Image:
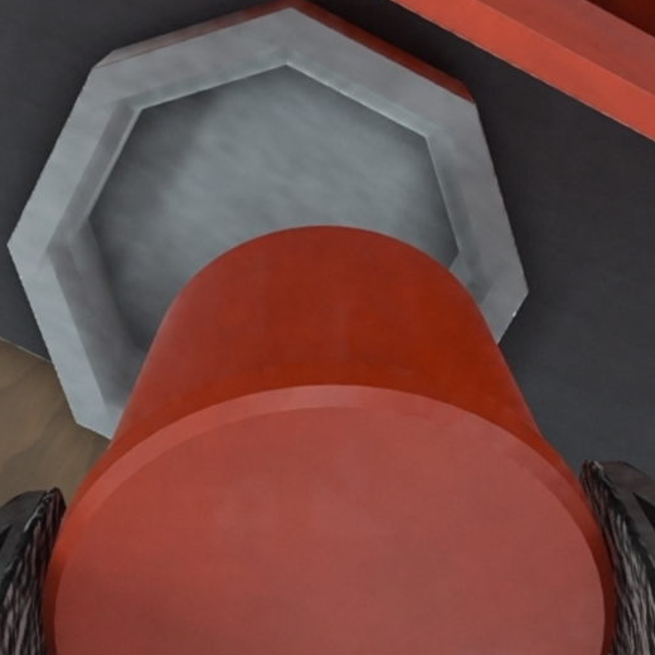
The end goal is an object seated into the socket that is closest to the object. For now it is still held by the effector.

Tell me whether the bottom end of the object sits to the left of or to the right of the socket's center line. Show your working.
Leading end at [323, 380], socket at [267, 268]
Gap along the axis ≈ 26.0 mm
Pushed straight in, it lands at [325, 292]
Its miss has a component of 59.4 px to the right
Scale that way ≈ 8.94 px/mm
Offset = 59.4 / 8.94 = 6.6 mm
=> right
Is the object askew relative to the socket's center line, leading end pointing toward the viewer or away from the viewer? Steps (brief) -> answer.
If it were straight, the object would be seen about 22° from end-on
It's seen about 32° from end-on
Its rear end leans 32 - 22 = 10° away from the viewer, so its leading end points toward the viewer
=> toward
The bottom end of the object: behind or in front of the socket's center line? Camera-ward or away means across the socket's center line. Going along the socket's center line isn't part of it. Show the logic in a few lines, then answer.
Leading end at [323, 380], socket at [267, 268]
Gap along the axis ≈ 26.0 mm
Pushed straight in, it lands at [325, 292]
Its miss has a component of 19.0 px away from the viewer
Scale that way ≈ 8.52 px/mm
Offset = 19.0 / 8.52 = 2.2 mm
=> behind
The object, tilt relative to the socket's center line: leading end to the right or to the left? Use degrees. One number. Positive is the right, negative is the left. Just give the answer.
-2
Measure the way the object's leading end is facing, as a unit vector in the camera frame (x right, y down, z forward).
[-0.02, -0.42, 0.91]
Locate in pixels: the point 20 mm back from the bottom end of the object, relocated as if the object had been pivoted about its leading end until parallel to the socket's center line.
[322, 477]
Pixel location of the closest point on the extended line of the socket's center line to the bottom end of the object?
[254, 351]
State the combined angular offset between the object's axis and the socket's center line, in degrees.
10°
